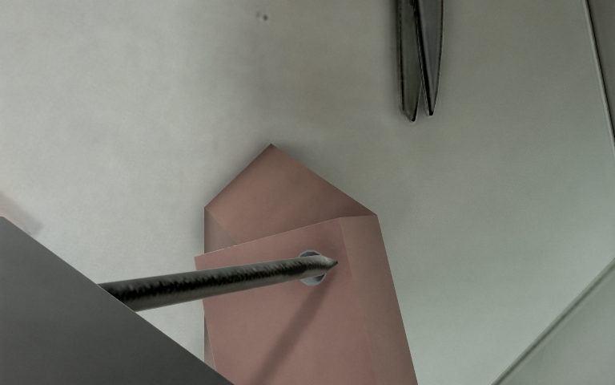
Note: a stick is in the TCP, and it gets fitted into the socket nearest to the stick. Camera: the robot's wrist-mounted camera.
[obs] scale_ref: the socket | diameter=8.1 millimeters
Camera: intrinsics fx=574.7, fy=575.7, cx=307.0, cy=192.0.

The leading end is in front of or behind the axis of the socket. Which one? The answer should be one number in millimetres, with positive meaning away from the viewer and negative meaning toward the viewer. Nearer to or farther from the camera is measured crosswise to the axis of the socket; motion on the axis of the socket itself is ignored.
-8.1
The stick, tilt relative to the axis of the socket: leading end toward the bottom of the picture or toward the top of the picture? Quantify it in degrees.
down, 1°
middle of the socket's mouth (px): (310, 267)
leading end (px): (336, 262)
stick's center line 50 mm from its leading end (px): (199, 285)
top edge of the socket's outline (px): (307, 251)
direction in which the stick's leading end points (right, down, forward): [0.48, 0.03, 0.88]
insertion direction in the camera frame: [0.48, 0.01, 0.88]
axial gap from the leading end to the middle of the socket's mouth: 2.0 mm
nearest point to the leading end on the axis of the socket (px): (307, 268)
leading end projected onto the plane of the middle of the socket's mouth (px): (339, 261)
